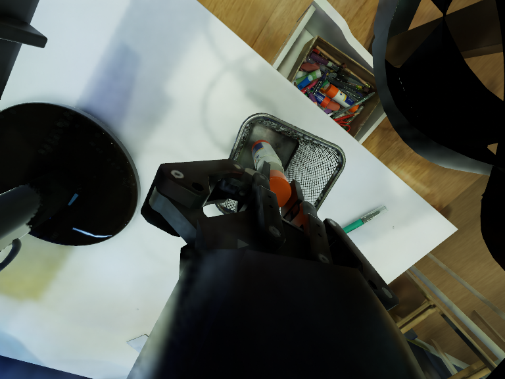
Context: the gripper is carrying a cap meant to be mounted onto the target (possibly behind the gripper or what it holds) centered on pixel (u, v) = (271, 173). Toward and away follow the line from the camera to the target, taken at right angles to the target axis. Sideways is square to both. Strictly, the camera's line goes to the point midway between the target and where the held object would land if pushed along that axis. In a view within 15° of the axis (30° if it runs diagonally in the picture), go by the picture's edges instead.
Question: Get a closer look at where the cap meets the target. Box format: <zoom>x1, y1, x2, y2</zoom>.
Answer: <zoom>230, 130, 330, 230</zoom>
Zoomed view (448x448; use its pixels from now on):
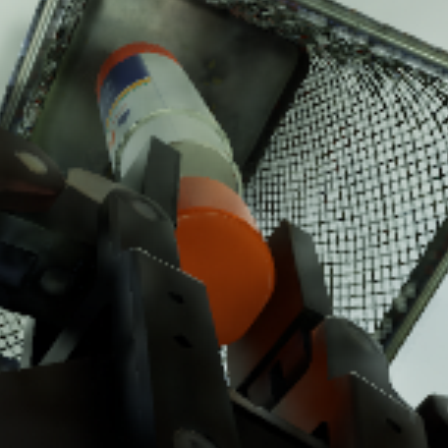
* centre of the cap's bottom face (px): (188, 241)
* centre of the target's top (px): (185, 195)
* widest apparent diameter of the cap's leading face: 136 px
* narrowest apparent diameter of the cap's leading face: 128 px
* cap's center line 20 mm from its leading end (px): (196, 273)
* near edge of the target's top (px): (165, 143)
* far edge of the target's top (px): (204, 245)
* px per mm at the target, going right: 4.9
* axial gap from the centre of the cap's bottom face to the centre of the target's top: 6.9 mm
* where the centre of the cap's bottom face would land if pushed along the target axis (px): (183, 229)
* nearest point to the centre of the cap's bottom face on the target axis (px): (190, 207)

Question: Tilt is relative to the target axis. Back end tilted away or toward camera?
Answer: toward

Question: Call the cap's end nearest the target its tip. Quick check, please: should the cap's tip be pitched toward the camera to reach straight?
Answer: Yes

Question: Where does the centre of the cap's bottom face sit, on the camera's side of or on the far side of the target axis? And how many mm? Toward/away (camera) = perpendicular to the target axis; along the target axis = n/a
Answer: far side, 6.8 mm

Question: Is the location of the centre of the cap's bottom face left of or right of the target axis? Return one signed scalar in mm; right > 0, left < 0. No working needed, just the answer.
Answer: -2.8

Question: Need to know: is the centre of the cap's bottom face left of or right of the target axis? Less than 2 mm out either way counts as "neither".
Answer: left
